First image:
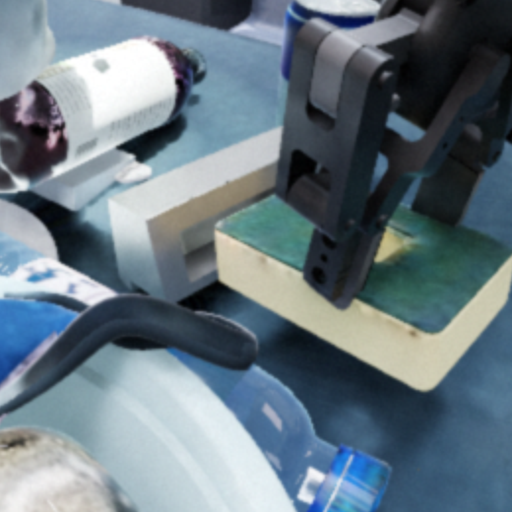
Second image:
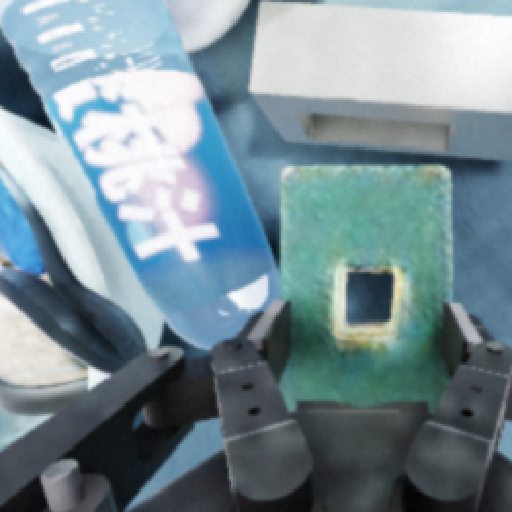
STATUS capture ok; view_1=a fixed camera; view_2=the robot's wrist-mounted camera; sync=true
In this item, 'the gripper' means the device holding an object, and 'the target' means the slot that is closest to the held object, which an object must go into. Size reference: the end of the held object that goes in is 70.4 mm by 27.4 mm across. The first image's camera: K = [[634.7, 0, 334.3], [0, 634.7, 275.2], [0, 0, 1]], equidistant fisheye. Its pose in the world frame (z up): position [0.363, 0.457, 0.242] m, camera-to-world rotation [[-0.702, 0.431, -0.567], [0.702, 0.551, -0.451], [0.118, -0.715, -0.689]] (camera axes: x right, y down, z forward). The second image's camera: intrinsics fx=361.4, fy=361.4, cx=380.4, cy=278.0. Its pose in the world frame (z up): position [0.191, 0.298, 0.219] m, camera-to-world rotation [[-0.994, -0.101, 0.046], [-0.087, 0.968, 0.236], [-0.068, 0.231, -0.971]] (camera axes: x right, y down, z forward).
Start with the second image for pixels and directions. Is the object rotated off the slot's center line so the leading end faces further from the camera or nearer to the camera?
Nearer

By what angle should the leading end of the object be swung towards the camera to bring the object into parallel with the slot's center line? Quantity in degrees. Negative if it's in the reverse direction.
-4

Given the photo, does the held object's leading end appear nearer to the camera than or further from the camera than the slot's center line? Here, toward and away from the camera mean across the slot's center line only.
Nearer

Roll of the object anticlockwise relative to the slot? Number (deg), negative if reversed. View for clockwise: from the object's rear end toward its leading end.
-3

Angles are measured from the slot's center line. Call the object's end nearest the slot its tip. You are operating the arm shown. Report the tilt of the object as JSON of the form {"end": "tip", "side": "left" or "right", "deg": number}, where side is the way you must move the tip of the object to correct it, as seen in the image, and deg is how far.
{"end": "tip", "side": "right", "deg": 6}

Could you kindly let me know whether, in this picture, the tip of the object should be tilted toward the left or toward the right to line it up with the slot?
The tip should be tilted toward the right.
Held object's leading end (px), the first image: (267,223)
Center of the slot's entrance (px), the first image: (242,228)
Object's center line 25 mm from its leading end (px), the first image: (308,240)
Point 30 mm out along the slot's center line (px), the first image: (282,246)
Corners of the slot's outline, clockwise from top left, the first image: (178,232), (292,177), (298,225), (190,283)
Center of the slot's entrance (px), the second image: (375,132)
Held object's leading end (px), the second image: (367,172)
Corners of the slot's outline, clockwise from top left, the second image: (292,111), (456,124), (447,151), (308,139)
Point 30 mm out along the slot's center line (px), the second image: (368,195)
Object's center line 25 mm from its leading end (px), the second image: (367,229)
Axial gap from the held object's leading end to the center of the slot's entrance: 22.5 mm
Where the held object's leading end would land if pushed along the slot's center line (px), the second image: (372,121)
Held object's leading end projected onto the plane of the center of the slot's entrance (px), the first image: (238,210)

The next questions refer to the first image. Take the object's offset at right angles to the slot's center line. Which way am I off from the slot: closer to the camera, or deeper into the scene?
Closer to the camera.
